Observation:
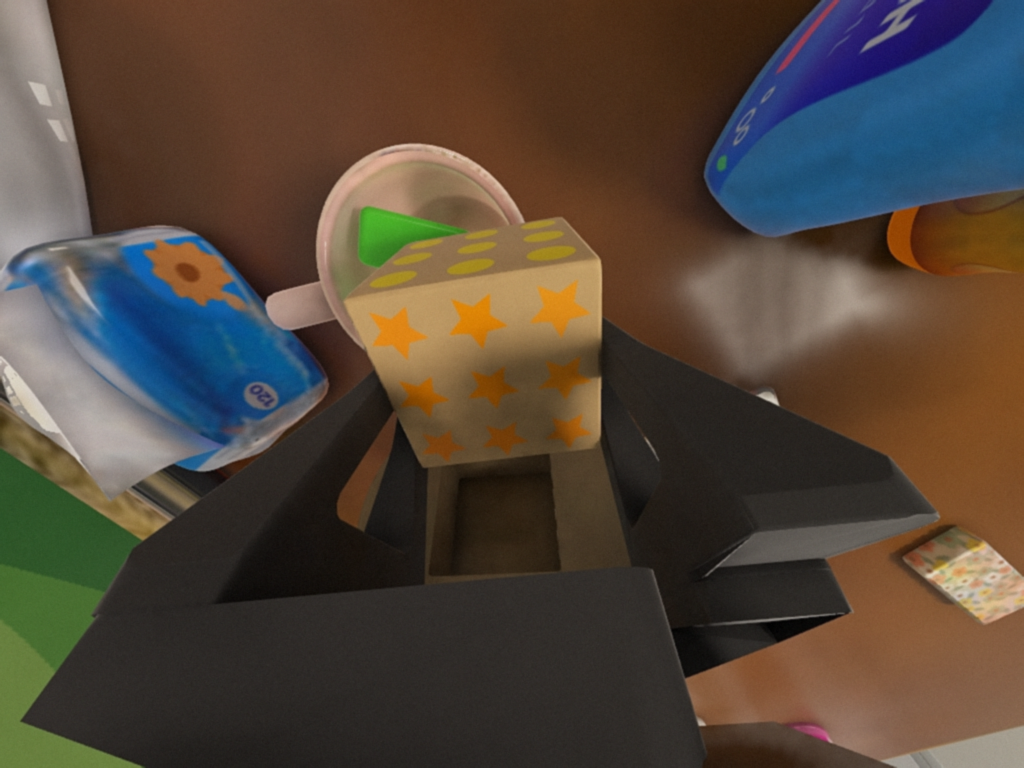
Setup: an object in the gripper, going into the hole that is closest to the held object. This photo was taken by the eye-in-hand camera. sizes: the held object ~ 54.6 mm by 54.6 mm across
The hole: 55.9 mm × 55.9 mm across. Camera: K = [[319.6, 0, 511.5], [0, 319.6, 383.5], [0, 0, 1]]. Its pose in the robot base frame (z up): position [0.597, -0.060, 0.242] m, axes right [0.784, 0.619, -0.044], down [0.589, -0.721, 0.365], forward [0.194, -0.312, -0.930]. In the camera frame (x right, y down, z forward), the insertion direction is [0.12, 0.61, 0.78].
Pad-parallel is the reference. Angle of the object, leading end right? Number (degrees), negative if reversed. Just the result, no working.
0
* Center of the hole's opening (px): (494, 505)
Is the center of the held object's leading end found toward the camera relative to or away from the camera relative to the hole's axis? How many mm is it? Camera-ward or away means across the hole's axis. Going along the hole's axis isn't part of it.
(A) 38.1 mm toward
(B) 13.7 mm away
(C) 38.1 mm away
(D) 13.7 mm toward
B
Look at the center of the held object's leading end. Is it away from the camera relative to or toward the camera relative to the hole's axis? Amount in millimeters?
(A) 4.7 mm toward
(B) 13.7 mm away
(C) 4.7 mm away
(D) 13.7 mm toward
B
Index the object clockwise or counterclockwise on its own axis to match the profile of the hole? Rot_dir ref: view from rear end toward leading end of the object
Clockwise
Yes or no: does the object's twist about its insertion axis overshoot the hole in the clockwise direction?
No
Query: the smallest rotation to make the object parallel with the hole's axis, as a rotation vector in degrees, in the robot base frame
[11, 12, -2]
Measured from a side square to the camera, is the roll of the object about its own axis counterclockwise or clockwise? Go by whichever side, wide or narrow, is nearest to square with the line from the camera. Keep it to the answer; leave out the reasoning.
Clockwise
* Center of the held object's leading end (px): (509, 403)
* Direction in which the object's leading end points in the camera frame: [0.15, 0.80, 0.57]
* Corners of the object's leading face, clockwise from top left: (448, 372), (571, 355), (601, 449), (421, 470)
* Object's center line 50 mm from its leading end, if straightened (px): (482, 287)
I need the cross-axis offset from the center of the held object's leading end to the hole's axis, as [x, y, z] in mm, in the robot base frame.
[-3.2, -16.8, 16.4]
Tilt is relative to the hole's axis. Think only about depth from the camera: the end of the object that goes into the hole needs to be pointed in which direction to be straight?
Away from the camera
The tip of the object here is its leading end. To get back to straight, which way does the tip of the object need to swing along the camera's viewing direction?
Away from the camera
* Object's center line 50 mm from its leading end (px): (480, 264)
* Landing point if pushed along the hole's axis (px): (523, 464)
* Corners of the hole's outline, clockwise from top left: (443, 454), (549, 446), (561, 571), (427, 576)
